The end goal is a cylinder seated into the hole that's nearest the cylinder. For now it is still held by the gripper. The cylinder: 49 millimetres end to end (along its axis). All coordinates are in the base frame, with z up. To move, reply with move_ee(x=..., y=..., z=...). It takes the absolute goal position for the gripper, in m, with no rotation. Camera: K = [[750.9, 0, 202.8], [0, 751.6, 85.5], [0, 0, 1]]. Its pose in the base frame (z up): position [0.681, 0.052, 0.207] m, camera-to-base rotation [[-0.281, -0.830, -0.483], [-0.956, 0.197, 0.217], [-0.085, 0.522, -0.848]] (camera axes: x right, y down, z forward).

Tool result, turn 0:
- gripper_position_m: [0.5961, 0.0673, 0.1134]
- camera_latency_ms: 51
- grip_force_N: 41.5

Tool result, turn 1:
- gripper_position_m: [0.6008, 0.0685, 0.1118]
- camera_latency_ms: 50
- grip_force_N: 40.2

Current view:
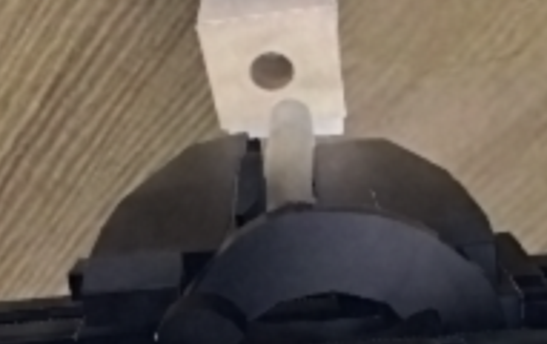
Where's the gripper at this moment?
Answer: [0.6008, 0.0685, 0.1118]

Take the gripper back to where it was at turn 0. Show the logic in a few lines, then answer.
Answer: Now at [0.6008, 0.0685, 0.1118]
Move by [-0.0047, -0.0012, 0.0016]
x: 0.6008 - 0.0047 = 0.5961
y: 0.0685 - 0.0012 = 0.0673
z: 0.1118 + 0.0016 = 0.1134
So: move_ee(x=0.5961, y=0.0673, z=0.1134)

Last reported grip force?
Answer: 40.2 N
